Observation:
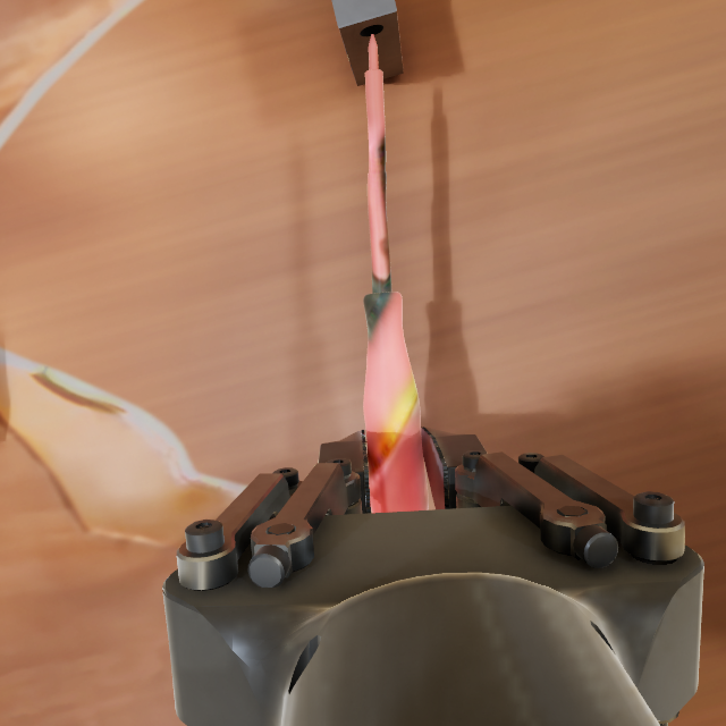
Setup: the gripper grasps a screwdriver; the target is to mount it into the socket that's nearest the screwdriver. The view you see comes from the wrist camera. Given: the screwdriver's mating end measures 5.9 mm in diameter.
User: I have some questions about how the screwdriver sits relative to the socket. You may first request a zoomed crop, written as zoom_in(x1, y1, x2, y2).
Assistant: zoom_in(330, 0, 450, 120)
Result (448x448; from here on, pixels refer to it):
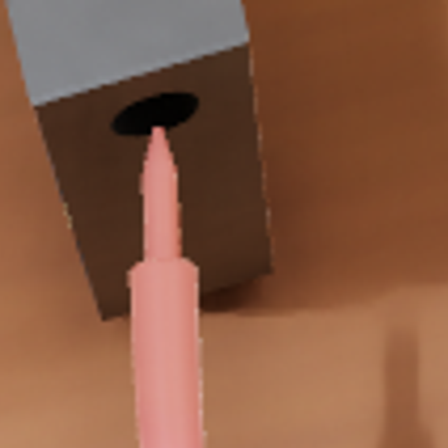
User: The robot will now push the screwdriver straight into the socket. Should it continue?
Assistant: Not yet. Tilt the screwdriver's tail end 10 degrees right, pivoting on its leading end. Move the screwdriver 3.5 mm to the far side. Then guide it straight in.
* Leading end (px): (157, 128)
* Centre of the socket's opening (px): (155, 114)
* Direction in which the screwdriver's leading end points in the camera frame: [-0.06, -1.00, -0.06]
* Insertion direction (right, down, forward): [-0.24, -0.97, -0.05]
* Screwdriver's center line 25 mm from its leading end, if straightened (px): (225, 415)
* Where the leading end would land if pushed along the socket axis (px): (150, 98)
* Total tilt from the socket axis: 10 degrees
